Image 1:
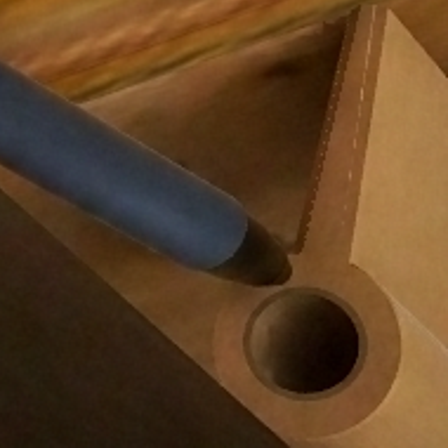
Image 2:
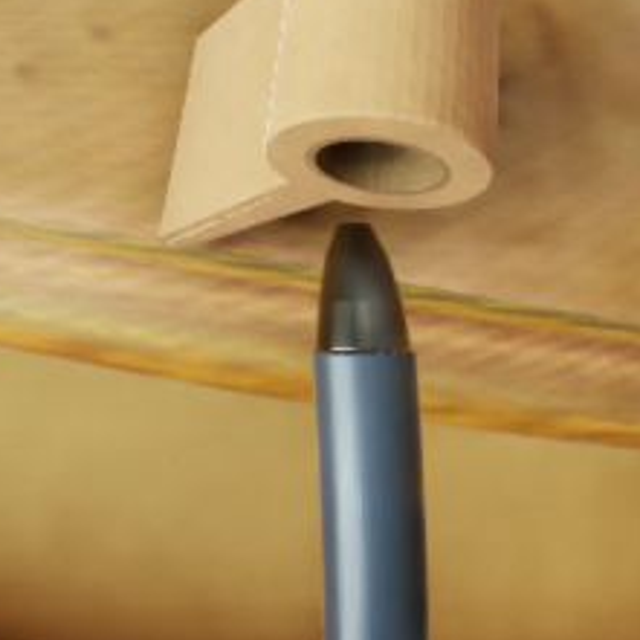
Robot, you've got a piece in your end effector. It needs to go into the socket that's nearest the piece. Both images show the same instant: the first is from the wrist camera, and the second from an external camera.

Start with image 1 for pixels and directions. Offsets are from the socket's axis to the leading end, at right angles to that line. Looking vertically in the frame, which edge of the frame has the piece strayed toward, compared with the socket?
The top edge
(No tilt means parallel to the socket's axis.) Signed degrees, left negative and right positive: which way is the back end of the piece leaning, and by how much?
-13°
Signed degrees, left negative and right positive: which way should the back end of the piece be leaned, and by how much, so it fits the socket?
+13°
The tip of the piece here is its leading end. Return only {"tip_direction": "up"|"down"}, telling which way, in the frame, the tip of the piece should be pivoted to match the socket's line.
{"tip_direction": "up"}
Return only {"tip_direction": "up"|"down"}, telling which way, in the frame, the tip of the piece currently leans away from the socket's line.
{"tip_direction": "down"}
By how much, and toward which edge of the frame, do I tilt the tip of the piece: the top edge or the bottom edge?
6° toward the top edge
